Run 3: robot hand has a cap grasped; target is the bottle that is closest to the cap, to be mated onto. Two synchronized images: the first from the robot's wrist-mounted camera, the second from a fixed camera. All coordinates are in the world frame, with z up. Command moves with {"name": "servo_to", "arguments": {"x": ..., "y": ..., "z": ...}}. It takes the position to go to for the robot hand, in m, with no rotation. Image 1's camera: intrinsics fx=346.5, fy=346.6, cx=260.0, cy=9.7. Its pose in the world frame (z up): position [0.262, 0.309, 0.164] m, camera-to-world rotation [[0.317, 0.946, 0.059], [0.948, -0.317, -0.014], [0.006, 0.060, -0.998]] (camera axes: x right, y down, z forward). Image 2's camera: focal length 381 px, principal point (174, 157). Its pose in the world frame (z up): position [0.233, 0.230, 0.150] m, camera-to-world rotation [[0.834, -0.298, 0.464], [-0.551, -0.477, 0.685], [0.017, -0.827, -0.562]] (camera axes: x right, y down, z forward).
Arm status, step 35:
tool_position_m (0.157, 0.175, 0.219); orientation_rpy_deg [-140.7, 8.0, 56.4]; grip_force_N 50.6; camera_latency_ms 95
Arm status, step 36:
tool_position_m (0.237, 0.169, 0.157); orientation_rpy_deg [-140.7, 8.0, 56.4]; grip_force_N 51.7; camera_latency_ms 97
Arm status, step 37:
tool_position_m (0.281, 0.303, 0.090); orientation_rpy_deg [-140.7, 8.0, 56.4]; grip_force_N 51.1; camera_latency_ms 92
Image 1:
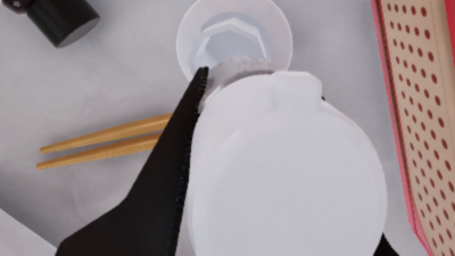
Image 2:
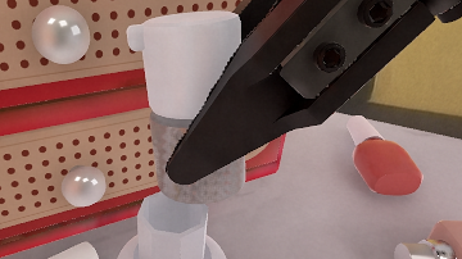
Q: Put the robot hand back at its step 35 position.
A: {"name": "servo_to", "arguments": {"x": 0.157, "y": 0.175, "z": 0.219}}

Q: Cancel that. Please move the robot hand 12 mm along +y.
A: {"name": "servo_to", "arguments": {"x": 0.281, "y": 0.315, "z": 0.090}}
